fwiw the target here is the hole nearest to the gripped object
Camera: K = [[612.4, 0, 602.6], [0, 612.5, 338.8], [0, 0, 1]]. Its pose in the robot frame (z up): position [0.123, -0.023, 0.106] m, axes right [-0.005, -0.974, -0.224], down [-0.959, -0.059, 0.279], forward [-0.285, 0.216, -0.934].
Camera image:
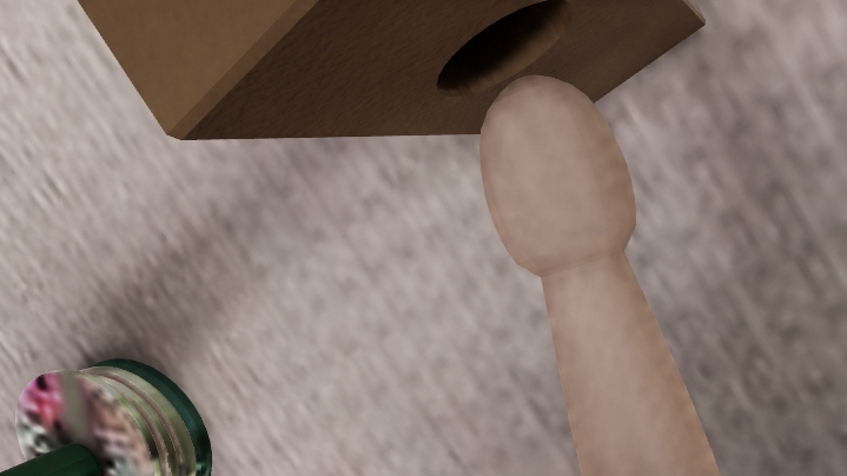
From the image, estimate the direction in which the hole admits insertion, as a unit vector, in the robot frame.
[0.86, 0.51, 0.00]
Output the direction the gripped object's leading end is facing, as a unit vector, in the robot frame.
[0.95, 0.32, -0.06]
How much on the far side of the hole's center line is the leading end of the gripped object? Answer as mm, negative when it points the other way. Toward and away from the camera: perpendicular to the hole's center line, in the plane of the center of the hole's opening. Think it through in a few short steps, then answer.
Leading end at (523, 81), hole at (505, 51)
Gap along the axis ≈ 3.7 mm
Pushed straight in, it lands at (503, 45)
Its miss has a component of 6.3 px to the near side
Scale that way ≈ 3.65 px/mm
Offset = 6.3 / 3.65 = 1.7 mm
Answer: -1.7
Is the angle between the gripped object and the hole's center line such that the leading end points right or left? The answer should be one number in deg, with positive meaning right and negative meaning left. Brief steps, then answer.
Leading end at (523, 81)
30 mm back along its center line: (618, 375)
If it were straight, that would be at (676, 350)
The difference has a component of 63.3 px left
At about 9.8 px/mm, that's 63.3 / 9.8 = 6.5 mm
Its rear end leans asin(6.5 / 30) = 13° that way, so its leading end points right
Answer: 13
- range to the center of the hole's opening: 6.6 cm
